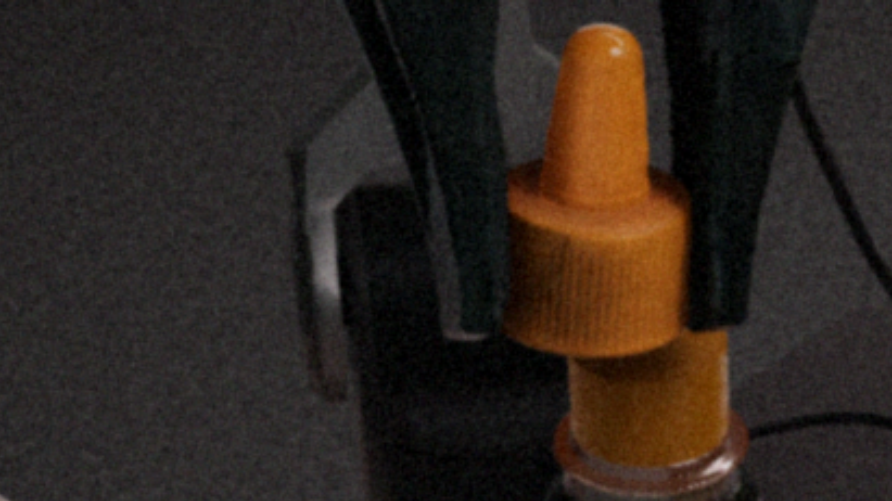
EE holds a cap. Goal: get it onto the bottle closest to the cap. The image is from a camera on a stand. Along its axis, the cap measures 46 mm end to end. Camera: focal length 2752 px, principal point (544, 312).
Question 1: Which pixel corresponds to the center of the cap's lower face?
(586, 310)
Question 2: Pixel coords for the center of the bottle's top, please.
(647, 340)
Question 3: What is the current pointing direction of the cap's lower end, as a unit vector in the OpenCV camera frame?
[-0.06, 0.89, 0.46]
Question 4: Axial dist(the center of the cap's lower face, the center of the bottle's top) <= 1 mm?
No
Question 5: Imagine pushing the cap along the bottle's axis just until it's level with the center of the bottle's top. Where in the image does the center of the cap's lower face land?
(588, 378)
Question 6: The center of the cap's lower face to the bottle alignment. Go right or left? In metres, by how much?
Right, 0.0093 m
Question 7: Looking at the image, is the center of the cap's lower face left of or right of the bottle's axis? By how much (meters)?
Left, 0.0093 m
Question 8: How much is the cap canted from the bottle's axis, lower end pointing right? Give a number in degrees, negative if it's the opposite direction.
-5
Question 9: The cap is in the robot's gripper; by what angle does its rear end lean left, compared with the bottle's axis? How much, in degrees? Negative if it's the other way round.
-5
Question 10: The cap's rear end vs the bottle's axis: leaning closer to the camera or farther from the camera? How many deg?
Farther, 4 degrees
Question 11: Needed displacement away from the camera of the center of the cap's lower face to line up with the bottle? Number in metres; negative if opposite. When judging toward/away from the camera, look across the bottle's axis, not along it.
0.0107
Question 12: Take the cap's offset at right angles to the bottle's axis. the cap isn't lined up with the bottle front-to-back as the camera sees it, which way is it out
forward, toward the camera
